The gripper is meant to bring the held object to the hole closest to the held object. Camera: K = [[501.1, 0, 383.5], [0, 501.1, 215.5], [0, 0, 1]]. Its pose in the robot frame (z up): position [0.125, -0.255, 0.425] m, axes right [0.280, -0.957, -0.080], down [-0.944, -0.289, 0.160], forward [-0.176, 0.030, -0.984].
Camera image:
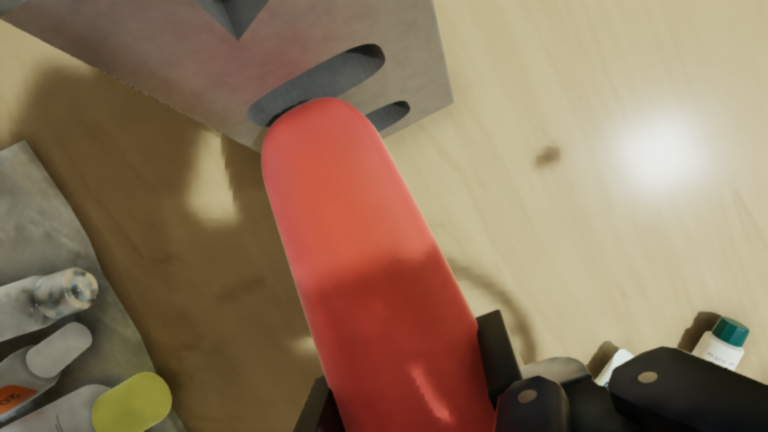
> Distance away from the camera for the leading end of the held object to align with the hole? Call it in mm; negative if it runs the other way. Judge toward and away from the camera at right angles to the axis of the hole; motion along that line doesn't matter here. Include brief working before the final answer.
Leading end at [301, 110], hole at [316, 88]
Gap along the axis ≈ 1.0 mm
Pushed straight in, it lands at [300, 106]
Its miss has a component of 10.9 px away from the camera
Scale that way ≈ 1.66 px/mm
Offset = 10.9 / 1.66 = 6.6 mm
So: -6.6
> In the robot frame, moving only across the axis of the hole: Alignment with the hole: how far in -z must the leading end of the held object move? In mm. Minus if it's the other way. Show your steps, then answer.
Move right ≈ 6.2 mm, along [0.63, -0.75, -0.18]
Move away from the camera ≈ -6.6 mm, along [-0.34, -0.06, -0.94]
z: 6.2 × -0.18 + -6.6 × -0.94 = 5.1 mm
So: -5.1
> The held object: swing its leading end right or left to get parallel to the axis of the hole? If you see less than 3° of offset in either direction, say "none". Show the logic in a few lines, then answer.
Leading end at [301, 110]
50 mm back along its center line: [369, 273]
If it were straight, that would be at [373, 271]
The difference has a component of 3.5 px left
At about 3.8 px/mm, that's 3.5 / 3.8 = 0.9 mm
Its back end leans asin(0.9 / 50) = 1° that way, so its leading end points right
So: none
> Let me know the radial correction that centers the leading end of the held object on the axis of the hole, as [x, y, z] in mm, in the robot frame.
[6.2, -4.3, 5.1]
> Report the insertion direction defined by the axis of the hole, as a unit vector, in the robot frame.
[0.70, 0.65, -0.29]
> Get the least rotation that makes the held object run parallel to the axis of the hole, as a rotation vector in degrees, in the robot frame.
[1, 0, 1]
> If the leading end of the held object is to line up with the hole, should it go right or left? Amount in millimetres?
6.2 mm right
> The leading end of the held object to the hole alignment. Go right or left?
Right
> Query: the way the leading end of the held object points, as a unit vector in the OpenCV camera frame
[-0.39, -0.90, 0.19]
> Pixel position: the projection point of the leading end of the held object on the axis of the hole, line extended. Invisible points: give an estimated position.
[318, 91]
